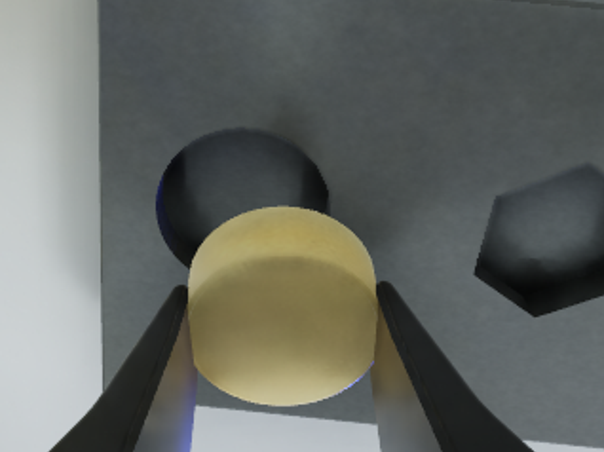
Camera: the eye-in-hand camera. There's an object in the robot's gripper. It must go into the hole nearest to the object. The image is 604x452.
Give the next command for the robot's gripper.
Tilt the object's rear end 7° to the near side, pivoting on its leading end. Move the object 8.0 mm left and 5.5 mm to the near side. Then push it straight in.
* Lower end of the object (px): (281, 284)
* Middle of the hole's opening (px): (242, 212)
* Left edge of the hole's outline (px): (155, 206)
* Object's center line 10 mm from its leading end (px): (282, 322)
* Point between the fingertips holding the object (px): (274, 296)
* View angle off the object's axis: 37°
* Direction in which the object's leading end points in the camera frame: [0.04, -0.58, 0.82]
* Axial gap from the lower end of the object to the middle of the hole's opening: 16.7 mm
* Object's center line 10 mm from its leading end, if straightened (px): (280, 316)
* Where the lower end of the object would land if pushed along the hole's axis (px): (281, 241)
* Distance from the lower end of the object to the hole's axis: 9.7 mm
